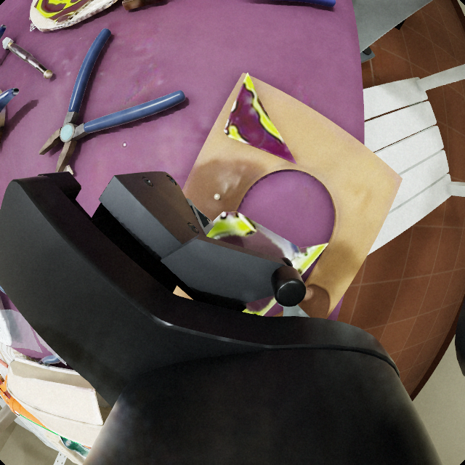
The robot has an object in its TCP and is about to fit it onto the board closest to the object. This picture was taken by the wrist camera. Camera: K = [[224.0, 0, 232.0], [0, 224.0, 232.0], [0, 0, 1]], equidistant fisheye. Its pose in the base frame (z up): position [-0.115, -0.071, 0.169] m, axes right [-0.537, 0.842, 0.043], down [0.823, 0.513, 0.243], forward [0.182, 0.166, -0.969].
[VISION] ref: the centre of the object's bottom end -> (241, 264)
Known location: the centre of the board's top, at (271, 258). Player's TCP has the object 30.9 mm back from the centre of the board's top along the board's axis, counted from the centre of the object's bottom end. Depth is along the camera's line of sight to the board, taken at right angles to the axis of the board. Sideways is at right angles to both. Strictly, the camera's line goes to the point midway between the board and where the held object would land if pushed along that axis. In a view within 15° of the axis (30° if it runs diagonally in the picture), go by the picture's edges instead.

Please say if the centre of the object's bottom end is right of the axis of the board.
no
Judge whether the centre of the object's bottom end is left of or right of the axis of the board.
left
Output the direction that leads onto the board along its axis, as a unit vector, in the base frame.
[0.00, 0.00, -1.00]
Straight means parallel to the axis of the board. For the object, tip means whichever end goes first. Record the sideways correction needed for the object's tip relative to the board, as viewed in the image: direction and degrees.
Right, 8°
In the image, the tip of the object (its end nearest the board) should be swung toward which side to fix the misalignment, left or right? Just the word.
right
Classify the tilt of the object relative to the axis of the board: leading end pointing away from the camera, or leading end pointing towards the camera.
away
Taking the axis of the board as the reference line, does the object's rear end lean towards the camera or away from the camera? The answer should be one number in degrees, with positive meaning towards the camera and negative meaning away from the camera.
4
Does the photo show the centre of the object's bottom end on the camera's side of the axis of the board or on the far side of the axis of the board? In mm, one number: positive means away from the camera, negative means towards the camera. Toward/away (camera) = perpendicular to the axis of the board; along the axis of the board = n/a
-17.9
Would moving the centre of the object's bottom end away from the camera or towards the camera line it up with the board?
away
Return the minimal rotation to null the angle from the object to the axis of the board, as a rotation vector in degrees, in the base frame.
[1, 9, 0]
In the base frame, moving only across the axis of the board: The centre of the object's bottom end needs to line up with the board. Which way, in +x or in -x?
-x
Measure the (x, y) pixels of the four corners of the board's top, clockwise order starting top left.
(242, 71), (403, 178), (280, 377), (130, 327)
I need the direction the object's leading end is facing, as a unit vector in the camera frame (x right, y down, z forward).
[-0.14, -0.12, 0.98]
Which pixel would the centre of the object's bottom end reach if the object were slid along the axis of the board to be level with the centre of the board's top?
(238, 248)
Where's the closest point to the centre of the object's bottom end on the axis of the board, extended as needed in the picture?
(280, 274)
